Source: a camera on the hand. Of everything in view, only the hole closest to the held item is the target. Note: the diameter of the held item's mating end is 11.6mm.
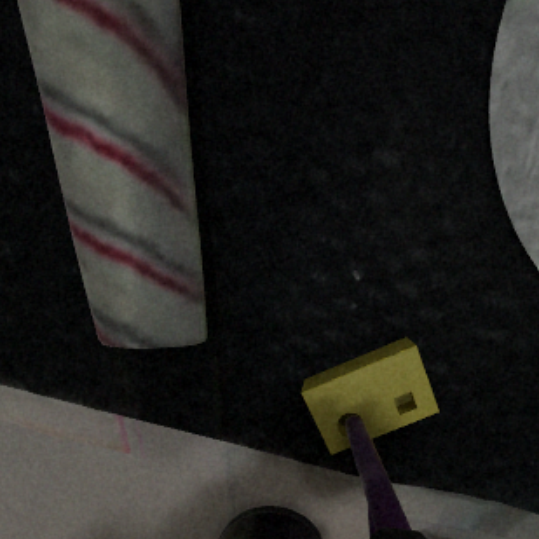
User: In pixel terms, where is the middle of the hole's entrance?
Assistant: (350, 425)
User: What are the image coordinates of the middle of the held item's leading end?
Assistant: (353, 422)
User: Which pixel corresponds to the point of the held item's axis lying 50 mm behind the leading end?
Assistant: (366, 460)
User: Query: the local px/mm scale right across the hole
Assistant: 1.7
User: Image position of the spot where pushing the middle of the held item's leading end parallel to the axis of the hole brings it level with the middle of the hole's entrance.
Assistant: (353, 421)
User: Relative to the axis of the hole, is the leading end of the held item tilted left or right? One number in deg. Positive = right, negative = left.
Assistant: -4.0
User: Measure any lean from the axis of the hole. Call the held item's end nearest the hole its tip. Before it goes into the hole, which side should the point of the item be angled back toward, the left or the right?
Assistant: It should be angled back toward the right.
